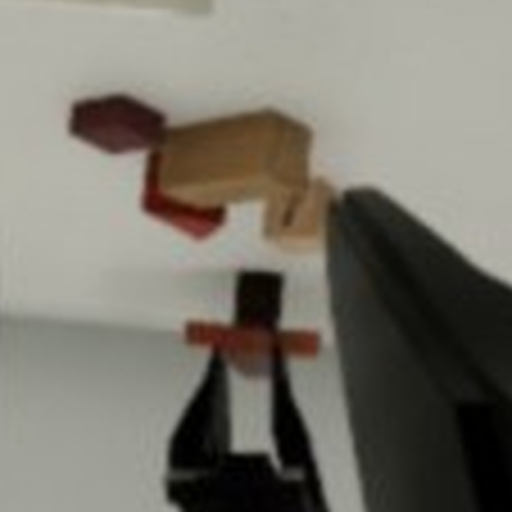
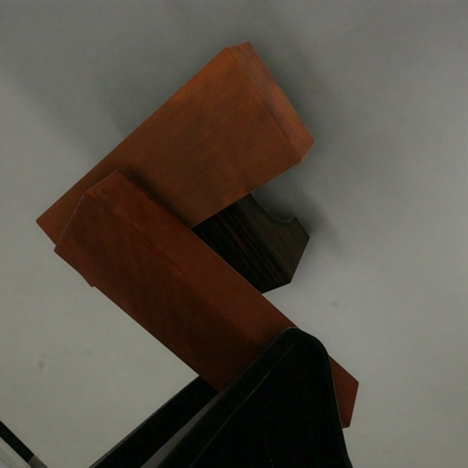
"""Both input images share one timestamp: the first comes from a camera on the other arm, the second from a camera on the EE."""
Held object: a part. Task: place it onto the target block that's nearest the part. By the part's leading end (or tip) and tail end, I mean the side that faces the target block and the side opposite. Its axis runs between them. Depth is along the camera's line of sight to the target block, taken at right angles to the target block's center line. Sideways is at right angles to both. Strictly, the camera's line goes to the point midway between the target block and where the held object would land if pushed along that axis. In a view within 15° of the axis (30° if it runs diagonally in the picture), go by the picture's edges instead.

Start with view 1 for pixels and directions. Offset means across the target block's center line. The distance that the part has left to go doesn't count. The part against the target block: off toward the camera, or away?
toward the camera
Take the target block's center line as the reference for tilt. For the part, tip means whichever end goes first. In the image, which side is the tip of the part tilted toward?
Left
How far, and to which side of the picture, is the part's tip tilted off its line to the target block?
5° to the left
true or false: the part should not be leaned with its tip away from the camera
true
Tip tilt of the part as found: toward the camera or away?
As found, the tip is tilted 2° away from the camera.
